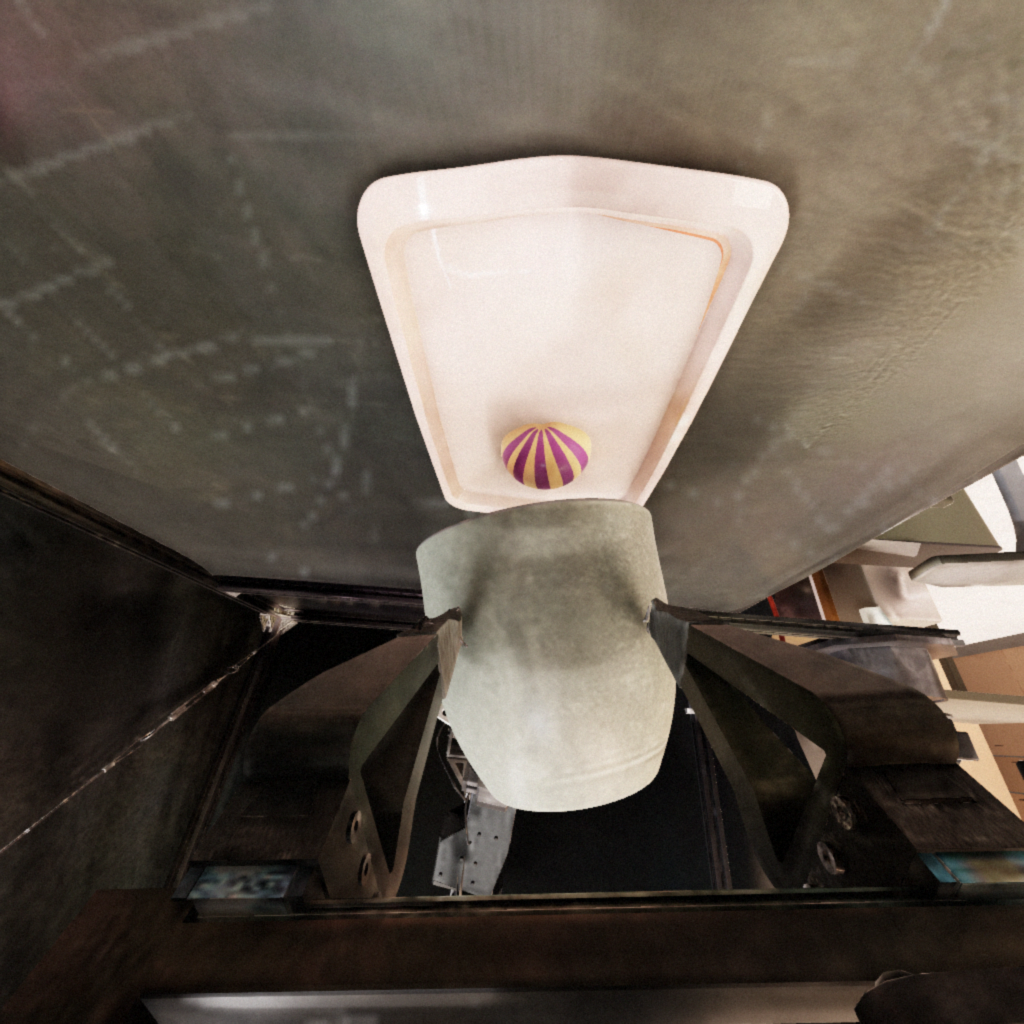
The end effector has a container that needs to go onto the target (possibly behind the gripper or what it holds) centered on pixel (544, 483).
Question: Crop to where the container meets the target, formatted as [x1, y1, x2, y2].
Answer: [350, 350, 710, 710]
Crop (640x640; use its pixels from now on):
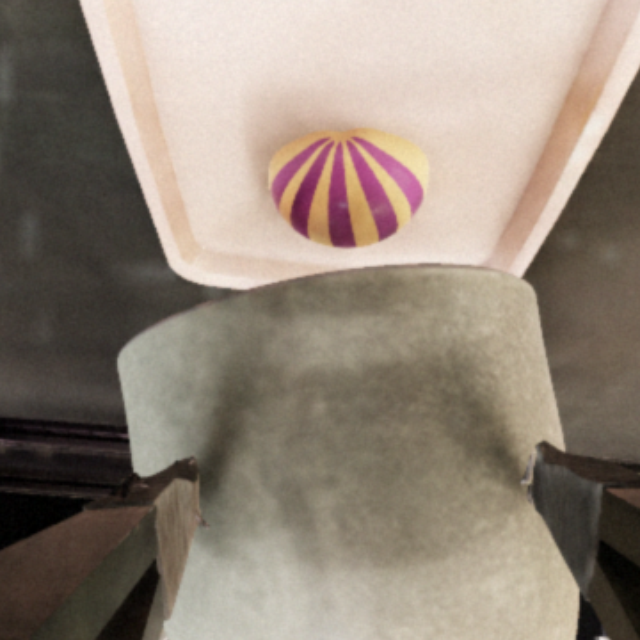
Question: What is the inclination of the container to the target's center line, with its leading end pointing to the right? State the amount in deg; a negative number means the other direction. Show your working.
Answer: Leading end at [327, 336]
50 mm back along its center line: [355, 506]
If it were straight, that would be at [316, 502]
The difference has a component of 39.6 px to the right
At about 3.62 px/mm, that's 39.6 / 3.62 = 10.9 mm
Its tail end leans asin(10.9 / 50) = 13° that way, so its leading end points to the left
Final answer: -13
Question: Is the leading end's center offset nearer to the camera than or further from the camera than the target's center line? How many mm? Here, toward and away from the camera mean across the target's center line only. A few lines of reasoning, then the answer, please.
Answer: Leading end at [327, 336], target at [345, 237]
Gap along the axis ≈ 38.7 mm
Pushed straight on, it lands at [333, 233]
Its miss has a component of 3.9 px nearer to the camera
Scale that way ≈ 1.69 px/mm
Offset = 3.9 / 1.69 = 2.3 mm
Final answer: nearer, 2.3 mm
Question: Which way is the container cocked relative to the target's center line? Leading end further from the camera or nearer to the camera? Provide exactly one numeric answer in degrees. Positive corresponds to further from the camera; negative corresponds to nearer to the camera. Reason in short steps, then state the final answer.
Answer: If it were straight, the container would be seen about 64° from end-on
It's seen about 76° from end-on
Its tail end leans 76 - 64 = 12° further from the camera, so its leading end points nearer to the camera
Final answer: -12
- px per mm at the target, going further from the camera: 1.7
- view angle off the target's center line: 56°
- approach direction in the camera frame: [0.09, -0.86, 0.50]
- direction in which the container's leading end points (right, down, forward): [-0.14, -0.94, 0.32]
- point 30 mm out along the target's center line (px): [341, 316]
